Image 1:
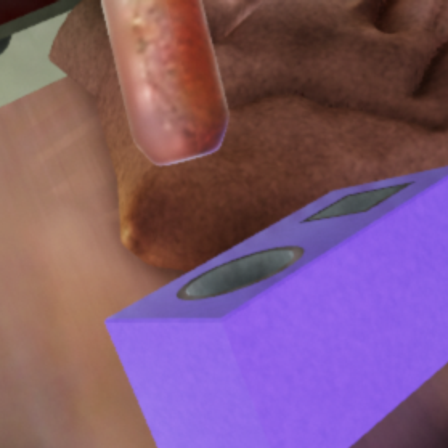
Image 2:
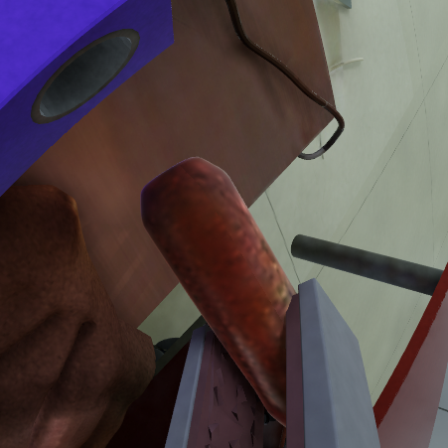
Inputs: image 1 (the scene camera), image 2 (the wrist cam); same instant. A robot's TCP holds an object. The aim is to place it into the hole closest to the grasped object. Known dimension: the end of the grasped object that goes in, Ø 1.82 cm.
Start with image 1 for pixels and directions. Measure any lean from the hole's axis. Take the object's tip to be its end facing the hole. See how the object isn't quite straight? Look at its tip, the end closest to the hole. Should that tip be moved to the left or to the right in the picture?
Right

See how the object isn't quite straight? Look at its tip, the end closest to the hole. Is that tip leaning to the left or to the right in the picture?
Left

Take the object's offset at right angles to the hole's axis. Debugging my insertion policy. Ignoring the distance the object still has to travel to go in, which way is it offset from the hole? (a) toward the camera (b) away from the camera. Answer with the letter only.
b

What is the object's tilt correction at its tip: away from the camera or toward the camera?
The tip needs 5.4° away from the camera.

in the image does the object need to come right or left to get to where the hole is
right

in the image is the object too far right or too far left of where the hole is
too far left
